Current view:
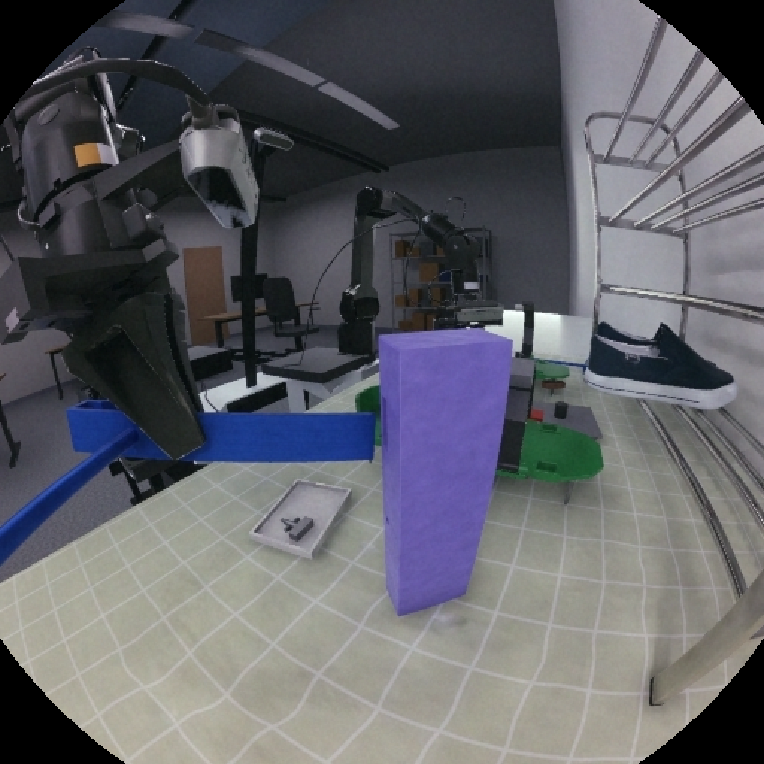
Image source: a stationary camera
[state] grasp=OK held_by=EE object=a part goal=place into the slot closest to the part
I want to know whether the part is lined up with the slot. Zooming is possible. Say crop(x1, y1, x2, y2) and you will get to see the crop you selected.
crop(190, 330, 470, 610)
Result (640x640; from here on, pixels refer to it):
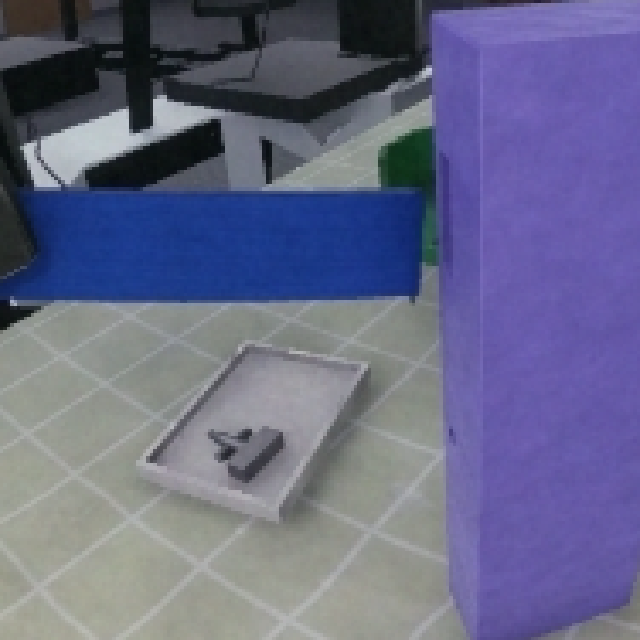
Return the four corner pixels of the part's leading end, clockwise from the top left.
(421, 187), (425, 192), (420, 296), (416, 289)
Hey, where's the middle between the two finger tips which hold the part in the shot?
(7, 271)
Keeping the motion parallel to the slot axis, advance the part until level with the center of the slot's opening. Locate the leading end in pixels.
(432, 241)
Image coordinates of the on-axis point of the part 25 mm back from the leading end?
(305, 246)
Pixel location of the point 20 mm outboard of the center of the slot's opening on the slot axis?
(346, 232)
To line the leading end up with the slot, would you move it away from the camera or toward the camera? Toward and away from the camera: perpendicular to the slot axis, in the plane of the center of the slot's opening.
Toward
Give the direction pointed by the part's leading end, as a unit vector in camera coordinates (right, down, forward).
[0.97, 0.01, 0.26]
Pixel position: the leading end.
(420, 242)
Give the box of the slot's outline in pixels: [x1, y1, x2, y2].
[440, 149, 452, 280]
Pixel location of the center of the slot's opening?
(446, 216)
